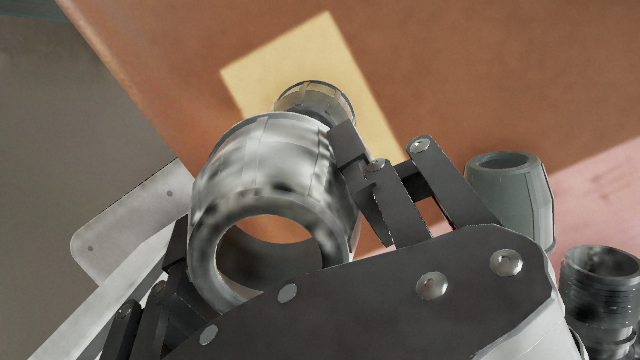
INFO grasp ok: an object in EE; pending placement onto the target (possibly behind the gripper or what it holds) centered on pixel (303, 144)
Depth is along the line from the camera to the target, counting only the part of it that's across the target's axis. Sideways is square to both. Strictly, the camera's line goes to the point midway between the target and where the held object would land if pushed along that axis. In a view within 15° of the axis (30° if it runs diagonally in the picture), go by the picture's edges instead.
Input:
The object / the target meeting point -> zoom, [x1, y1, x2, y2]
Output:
[100, 20, 410, 330]
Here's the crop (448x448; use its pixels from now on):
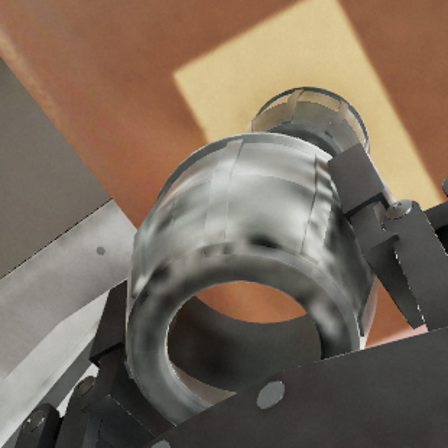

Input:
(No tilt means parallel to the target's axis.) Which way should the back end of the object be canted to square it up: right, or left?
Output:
It should be canted left.

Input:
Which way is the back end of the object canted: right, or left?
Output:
It's canted right.

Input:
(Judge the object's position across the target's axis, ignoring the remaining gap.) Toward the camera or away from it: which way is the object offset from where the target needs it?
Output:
Toward

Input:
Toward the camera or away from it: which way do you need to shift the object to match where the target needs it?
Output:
Away
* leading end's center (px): [262, 240]
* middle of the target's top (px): [293, 179]
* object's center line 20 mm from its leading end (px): [255, 280]
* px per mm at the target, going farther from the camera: 3.0
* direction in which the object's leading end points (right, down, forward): [-0.02, -0.36, 0.93]
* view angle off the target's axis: 17°
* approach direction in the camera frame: [0.09, -0.33, 0.94]
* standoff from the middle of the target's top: 68.7 mm
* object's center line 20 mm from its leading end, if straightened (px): [244, 278]
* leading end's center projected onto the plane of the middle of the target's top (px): [299, 163]
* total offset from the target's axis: 5.4 mm
